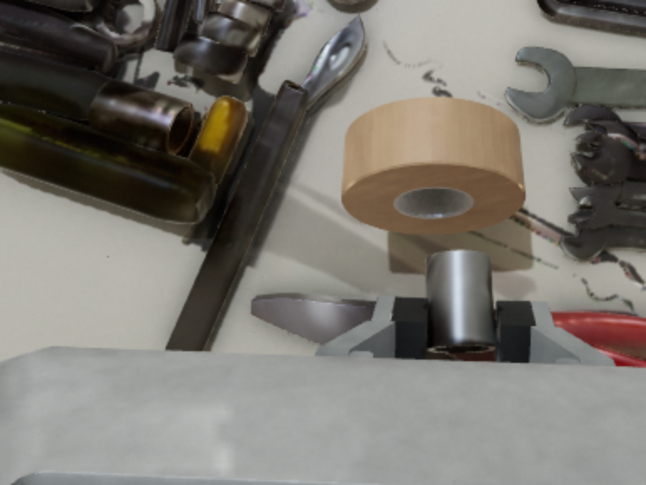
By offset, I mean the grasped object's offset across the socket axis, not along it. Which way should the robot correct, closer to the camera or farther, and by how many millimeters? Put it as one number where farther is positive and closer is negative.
-2 mm

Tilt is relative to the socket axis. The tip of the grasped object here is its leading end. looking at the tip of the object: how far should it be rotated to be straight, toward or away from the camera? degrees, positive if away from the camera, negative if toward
+5°

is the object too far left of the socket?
no

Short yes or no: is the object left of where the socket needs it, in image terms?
No

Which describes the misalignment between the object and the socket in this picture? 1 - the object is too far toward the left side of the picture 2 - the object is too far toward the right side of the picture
2
